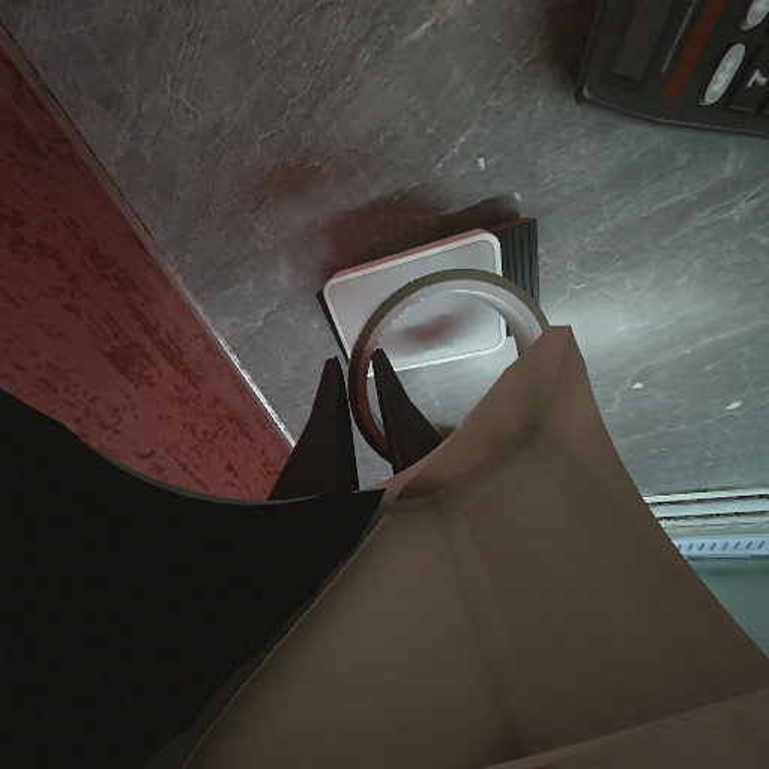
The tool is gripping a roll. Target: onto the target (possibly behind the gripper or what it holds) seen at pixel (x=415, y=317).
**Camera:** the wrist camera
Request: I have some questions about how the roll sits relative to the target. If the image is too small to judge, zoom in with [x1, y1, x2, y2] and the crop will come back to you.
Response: [230, 140, 610, 520]
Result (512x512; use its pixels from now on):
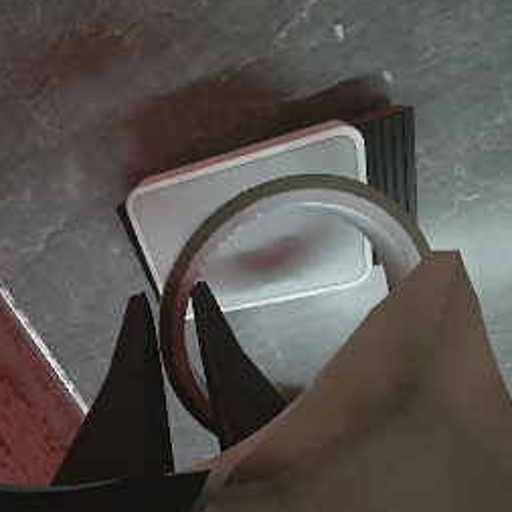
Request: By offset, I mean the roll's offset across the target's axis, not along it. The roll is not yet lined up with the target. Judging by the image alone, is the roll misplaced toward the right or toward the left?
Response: Toward the right
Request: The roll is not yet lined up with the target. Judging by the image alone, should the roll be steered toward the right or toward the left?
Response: Toward the left
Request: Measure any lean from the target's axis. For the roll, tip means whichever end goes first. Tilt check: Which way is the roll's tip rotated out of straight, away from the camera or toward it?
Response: The tip is rotated 16.1° away from the camera.
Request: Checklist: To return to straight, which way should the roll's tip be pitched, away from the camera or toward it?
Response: The tip should be pitched 16.1° toward the camera.
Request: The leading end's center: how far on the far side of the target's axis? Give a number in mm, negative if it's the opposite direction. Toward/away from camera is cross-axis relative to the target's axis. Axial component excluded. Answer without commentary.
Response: 12.6
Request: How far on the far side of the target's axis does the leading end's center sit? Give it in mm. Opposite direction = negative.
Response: 12.6
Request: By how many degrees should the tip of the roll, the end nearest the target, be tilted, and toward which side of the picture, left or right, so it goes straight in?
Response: 15.6° to the right
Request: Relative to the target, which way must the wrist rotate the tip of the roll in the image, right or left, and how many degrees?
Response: Right, 15.6 degrees
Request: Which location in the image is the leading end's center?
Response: [287, 317]
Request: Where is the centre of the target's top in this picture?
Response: [249, 239]
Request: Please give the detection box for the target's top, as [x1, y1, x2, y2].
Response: [117, 116, 374, 323]
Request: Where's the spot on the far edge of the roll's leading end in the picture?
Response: [297, 428]
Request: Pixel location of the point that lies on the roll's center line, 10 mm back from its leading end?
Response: [298, 325]
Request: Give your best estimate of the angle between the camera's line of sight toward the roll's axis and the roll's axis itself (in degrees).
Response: 24.1
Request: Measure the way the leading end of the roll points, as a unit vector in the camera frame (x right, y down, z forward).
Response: [-0.12, -0.28, 0.95]
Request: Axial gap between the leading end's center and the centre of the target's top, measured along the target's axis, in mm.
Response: Can't tell exactly at this size: probably 41 to 59 mm. A closer look would help.
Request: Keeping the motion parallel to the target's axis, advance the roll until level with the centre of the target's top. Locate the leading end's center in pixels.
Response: [281, 263]
